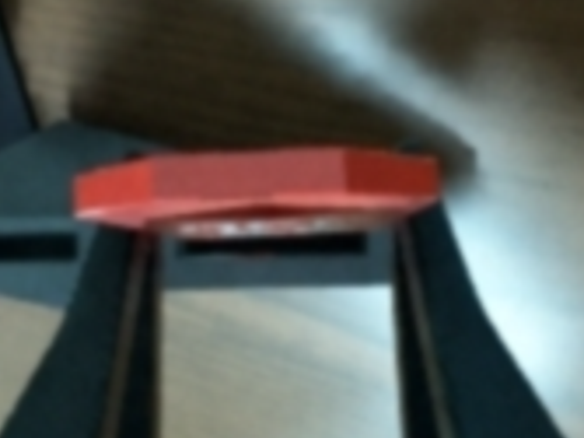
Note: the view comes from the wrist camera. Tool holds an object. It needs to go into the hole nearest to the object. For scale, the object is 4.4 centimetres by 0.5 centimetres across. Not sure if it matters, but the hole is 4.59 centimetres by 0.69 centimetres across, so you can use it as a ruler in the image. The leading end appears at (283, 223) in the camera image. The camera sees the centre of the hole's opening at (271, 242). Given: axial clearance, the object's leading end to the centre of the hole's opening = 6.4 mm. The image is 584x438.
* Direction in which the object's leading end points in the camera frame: [-0.01, 0.12, 0.99]
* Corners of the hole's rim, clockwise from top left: (174, 230), (367, 226), (368, 255), (174, 259)
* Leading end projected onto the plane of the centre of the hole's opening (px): (283, 223)
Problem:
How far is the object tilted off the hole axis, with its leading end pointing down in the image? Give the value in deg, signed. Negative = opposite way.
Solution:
3
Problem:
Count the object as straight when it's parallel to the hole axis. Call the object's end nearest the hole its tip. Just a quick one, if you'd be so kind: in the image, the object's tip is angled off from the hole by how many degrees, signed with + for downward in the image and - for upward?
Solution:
+3°
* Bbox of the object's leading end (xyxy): [187, 207, 379, 238]
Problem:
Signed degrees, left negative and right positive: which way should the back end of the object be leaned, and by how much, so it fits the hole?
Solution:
+3°
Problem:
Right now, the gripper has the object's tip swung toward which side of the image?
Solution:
Right
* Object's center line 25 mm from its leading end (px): (278, 216)
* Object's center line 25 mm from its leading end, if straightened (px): (284, 223)
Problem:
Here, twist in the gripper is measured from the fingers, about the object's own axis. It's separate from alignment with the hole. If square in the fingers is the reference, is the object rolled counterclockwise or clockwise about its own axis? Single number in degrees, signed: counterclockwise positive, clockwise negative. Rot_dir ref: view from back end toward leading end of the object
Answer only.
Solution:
1
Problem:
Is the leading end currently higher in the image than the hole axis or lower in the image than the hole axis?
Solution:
Higher
